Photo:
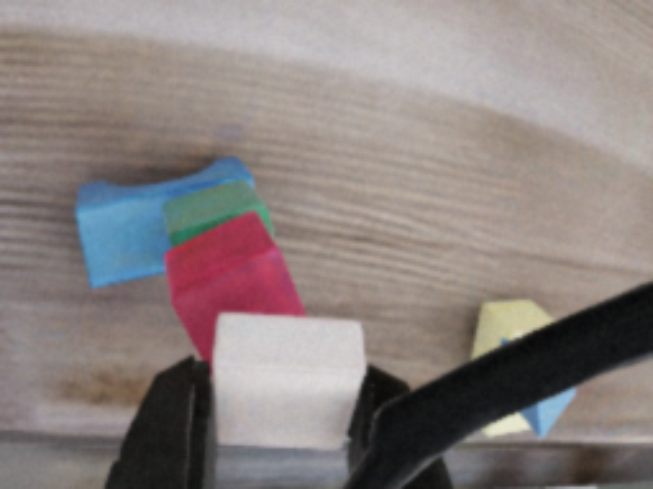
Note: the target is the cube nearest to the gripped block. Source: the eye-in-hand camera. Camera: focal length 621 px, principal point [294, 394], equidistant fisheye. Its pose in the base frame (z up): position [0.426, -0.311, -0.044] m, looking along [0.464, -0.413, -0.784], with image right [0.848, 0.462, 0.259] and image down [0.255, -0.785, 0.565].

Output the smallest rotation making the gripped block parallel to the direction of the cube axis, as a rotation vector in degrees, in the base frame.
[-22, 4, 0]

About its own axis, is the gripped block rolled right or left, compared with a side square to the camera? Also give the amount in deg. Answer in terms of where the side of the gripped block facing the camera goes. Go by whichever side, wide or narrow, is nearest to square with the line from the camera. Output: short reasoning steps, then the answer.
Across its leading end, its midline runs from [217, 354] to [350, 362]
Square to the camera, that would run from [217, 357] to [351, 359]
So it's rolled about 4° right
Answer: Right, 4°

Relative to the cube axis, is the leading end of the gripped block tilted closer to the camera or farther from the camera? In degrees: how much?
Closer, 12°

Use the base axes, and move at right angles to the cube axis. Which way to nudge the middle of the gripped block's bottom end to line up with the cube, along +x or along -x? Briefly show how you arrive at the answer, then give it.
Move right ≈ -4.7 mm, along [0.67, 0.74, 0.00]
Move farther from the camera ≈ -1.3 mm, along [0.74, -0.67, 0.00]
x: -4.7 × 0.67 + -1.3 × 0.74 = -4.1 mm
Answer: -x

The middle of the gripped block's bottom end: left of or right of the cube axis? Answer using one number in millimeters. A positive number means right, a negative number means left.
4.7

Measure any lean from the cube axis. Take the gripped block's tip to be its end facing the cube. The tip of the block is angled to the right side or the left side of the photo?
It is angled to the right side.

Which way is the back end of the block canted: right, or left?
It's canted left.

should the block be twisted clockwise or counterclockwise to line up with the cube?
counterclockwise
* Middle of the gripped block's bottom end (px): [284, 358]
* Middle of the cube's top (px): [246, 320]
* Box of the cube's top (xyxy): [167, 245, 318, 388]
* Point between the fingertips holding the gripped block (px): [283, 393]
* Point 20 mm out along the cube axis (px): [263, 361]
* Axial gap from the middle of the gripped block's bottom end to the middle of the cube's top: 20.4 mm
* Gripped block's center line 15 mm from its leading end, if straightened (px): [302, 395]
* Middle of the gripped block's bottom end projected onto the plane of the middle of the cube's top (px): [265, 317]
